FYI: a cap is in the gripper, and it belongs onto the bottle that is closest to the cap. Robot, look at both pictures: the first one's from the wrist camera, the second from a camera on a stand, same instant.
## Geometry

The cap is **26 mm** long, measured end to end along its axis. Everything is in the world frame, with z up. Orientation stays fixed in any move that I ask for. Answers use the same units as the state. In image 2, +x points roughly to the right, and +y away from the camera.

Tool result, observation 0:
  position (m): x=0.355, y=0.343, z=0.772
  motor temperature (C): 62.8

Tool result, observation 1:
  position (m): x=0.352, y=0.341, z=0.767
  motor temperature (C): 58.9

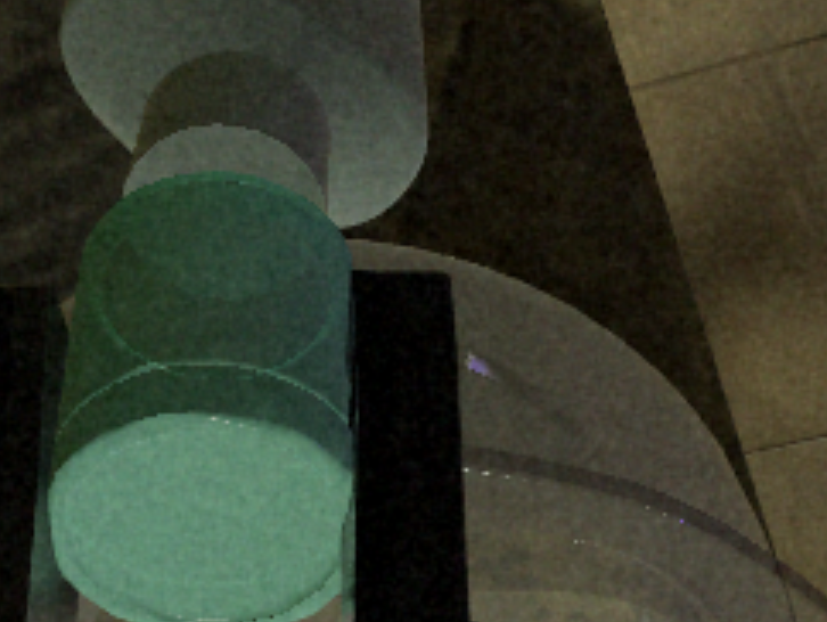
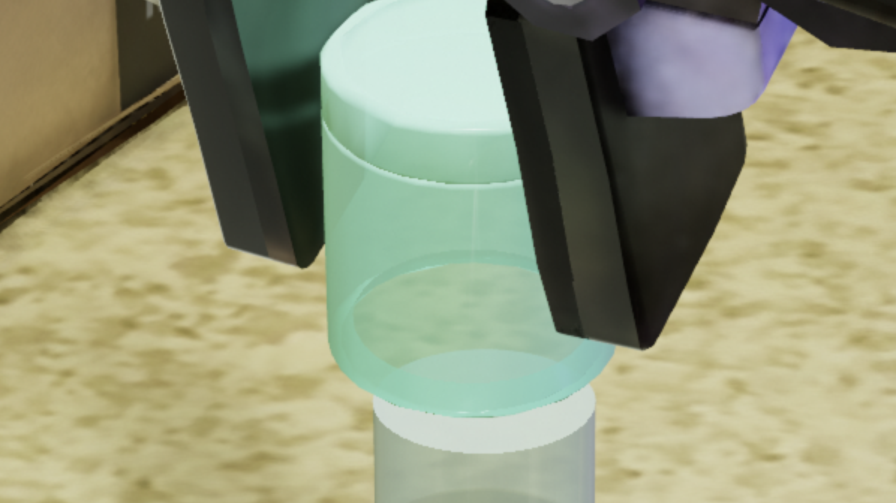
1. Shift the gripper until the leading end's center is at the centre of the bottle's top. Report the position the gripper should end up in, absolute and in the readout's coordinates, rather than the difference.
x=0.353, y=0.343, z=0.761
